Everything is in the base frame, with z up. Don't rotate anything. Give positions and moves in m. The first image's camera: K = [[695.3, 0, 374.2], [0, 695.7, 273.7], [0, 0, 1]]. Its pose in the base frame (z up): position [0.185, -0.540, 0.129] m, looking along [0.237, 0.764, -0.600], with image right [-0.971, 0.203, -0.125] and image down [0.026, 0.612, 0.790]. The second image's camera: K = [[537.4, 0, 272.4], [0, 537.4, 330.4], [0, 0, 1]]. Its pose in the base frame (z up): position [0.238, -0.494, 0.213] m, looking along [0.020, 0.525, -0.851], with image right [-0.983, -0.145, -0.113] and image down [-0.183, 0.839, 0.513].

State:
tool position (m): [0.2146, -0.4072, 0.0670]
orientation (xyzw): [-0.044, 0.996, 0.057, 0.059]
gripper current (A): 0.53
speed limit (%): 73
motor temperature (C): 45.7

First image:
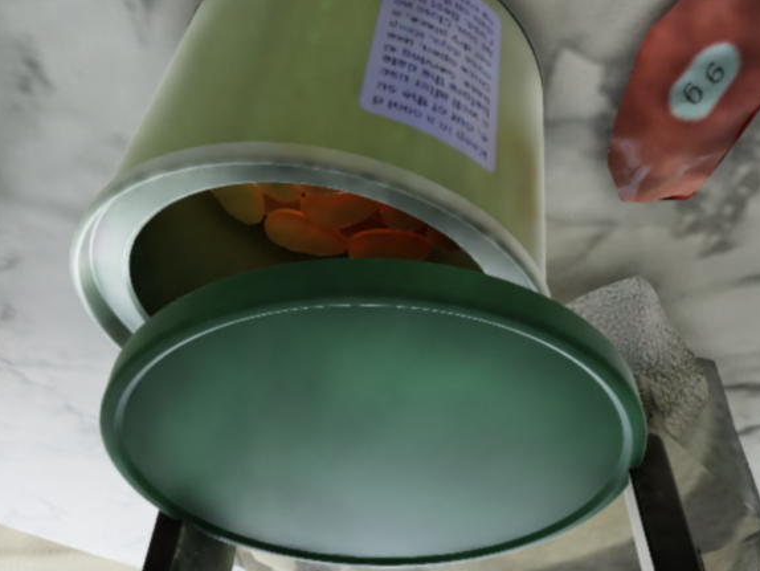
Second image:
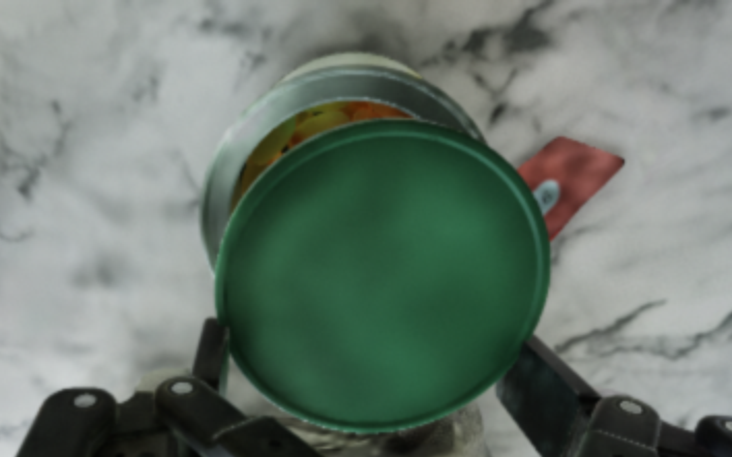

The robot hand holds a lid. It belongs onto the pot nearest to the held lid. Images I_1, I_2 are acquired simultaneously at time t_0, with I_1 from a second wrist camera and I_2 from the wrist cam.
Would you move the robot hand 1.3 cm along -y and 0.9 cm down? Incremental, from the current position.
[0.0000, -0.0130, -0.0090]
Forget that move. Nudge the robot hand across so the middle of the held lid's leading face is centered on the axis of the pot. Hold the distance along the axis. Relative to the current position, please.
[0.0119, -0.0097, 0.0000]
